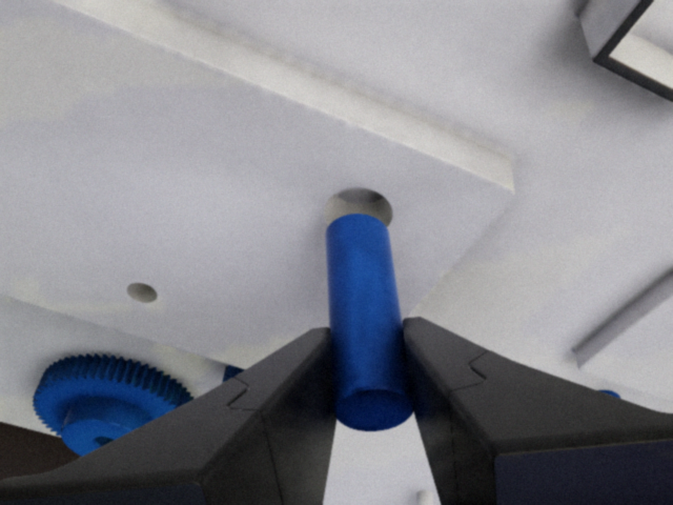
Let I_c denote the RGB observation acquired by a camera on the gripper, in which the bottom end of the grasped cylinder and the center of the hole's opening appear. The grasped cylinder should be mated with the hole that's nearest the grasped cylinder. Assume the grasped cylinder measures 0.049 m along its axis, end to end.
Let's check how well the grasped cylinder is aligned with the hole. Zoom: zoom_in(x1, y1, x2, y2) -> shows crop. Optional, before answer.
zoom_in(210, 100, 530, 420)
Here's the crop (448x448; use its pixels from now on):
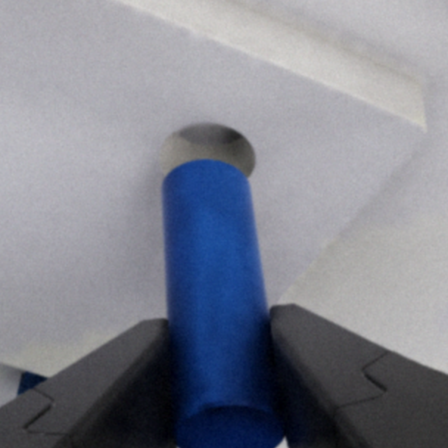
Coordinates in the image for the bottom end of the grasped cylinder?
(205, 190)
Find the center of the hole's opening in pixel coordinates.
(206, 160)
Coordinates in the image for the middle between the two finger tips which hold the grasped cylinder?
(231, 331)
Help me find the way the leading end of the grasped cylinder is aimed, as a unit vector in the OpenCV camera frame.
[-0.04, -0.70, 0.71]
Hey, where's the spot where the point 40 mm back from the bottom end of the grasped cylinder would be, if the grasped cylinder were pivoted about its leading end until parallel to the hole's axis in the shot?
(192, 383)
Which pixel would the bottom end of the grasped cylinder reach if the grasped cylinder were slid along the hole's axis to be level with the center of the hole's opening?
(208, 152)
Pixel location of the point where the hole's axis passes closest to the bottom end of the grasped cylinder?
(204, 197)
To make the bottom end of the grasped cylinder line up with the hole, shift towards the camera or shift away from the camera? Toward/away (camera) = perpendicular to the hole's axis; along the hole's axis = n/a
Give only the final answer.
away
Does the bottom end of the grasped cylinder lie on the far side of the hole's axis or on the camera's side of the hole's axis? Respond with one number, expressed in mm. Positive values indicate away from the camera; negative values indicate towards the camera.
-1.9
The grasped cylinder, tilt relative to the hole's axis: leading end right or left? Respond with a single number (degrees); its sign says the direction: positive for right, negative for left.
-6
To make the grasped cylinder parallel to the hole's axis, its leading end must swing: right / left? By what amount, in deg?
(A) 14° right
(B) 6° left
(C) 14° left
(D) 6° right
D
